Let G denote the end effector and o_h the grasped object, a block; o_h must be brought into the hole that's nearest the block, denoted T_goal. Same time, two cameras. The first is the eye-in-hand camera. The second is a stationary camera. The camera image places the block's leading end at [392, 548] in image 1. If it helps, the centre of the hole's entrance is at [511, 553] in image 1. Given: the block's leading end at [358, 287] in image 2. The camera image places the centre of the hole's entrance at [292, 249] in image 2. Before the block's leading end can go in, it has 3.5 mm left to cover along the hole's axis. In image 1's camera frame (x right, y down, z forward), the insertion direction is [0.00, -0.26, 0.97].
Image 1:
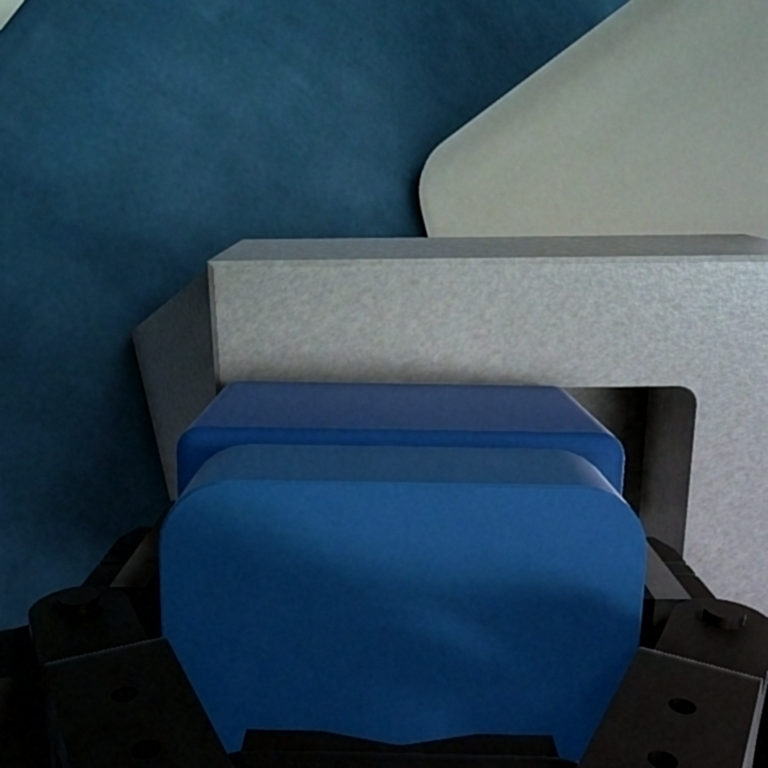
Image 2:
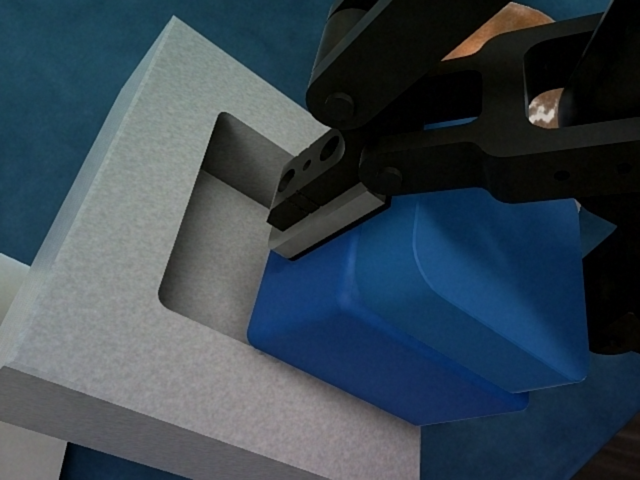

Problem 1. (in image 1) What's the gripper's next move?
Swing the block's rear end 4° to the far side, pivoting on its leading end. Shift the block 23 mm right and 7 mm to the far side. Then guide it straight in.
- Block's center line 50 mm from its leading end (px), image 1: [399, 690]
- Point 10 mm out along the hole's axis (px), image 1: [519, 577]
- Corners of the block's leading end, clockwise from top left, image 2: [297, 152], [438, 250], [422, 429], [242, 342]
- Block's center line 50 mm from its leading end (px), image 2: [496, 230]
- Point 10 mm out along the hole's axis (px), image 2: [313, 235]
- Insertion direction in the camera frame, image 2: [-0.63, 0.39, 0.67]
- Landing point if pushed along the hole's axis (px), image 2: [351, 291]
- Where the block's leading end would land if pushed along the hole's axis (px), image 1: [392, 540]
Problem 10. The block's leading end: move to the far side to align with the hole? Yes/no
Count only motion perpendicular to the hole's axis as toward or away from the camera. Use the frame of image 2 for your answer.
No
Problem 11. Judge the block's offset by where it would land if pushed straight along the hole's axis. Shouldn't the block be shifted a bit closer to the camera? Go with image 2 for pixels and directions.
Yes
